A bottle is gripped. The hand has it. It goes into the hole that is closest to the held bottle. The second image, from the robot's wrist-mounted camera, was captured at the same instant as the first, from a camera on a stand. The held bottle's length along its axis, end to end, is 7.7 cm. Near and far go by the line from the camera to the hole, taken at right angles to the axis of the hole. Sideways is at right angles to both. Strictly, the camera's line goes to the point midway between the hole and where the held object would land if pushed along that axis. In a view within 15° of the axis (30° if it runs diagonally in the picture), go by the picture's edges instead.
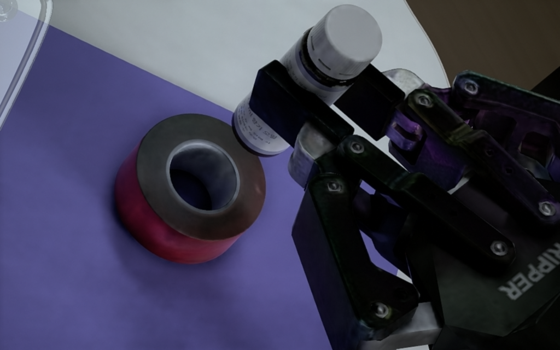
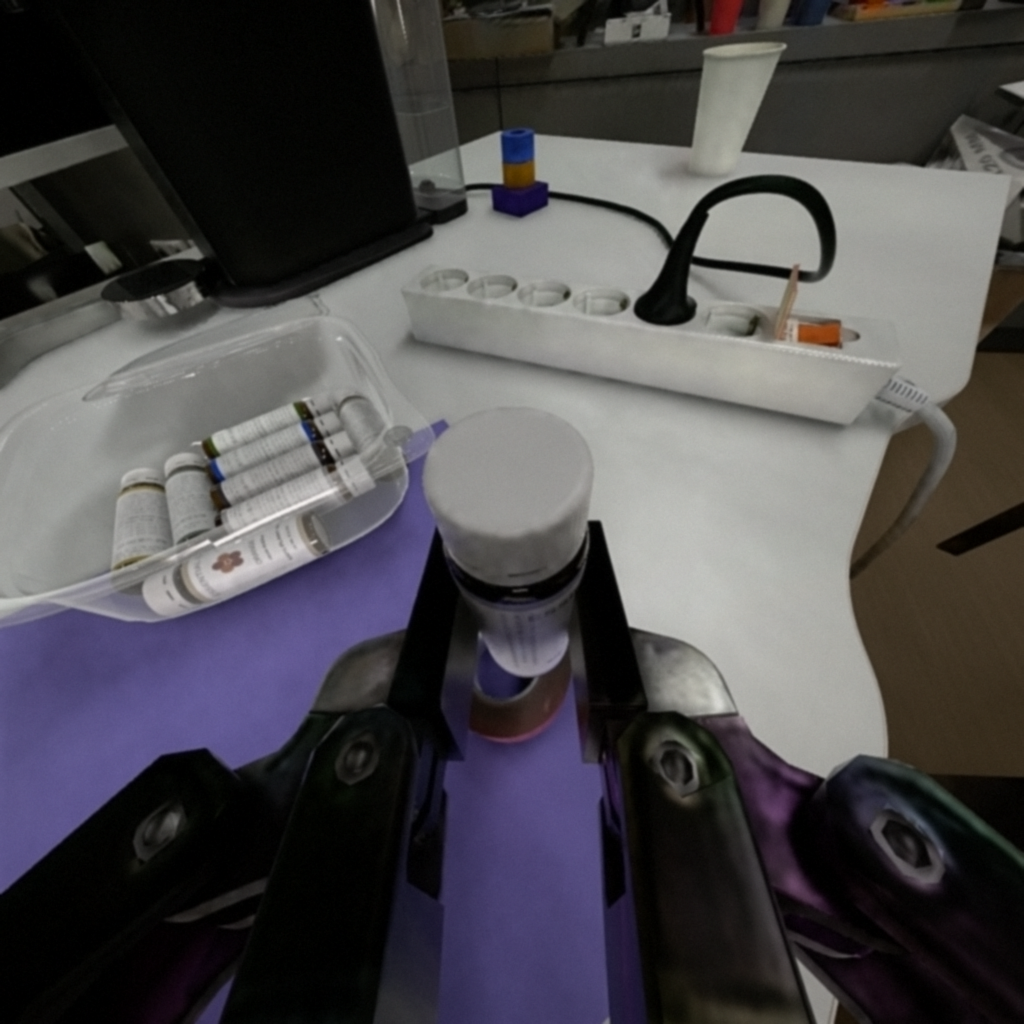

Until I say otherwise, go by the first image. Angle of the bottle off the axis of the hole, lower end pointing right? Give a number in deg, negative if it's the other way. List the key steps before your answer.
Lower end at [259, 129]
50 mm back along its center line: [319, 68]
If it were straight, that would be at [318, 67]
The difference has a component of 0.4 px right
At about 2.98 px/mm, that's 0.4 / 2.98 = 0.1 mm
Its top leans asin(0.1 / 50) = 0° that way
So: 0
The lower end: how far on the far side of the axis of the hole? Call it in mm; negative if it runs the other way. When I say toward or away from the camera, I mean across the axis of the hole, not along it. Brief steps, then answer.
The first image: lower end at [259, 129], hole at [203, 176]
The second image: lower end at [527, 636], hole at [503, 658]
Let g be the gap along the axis, d the offset away from the first image's camera, and s the offset to the right in the first image
s ≈ 2.9 mm
In the first image it looks 26.1 mm out along the axis: 0.54 g + 0.84 d = 26.1
In the second image it looks 8.9 mm across the axis (right is positive): 0.98 d - 0.22 s = 8.9
Solving: g = 33.2 mm, d = 9.7 mm
So: +9.7
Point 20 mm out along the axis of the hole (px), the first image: [224, 154]
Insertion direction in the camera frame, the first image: [-0.41, 0.39, 0.83]
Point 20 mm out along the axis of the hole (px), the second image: [498, 644]
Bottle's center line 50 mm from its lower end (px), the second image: [518, 560]
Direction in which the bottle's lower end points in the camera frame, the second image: [0.07, 0.56, 0.82]
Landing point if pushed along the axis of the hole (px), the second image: [530, 661]
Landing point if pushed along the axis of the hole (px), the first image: [224, 165]
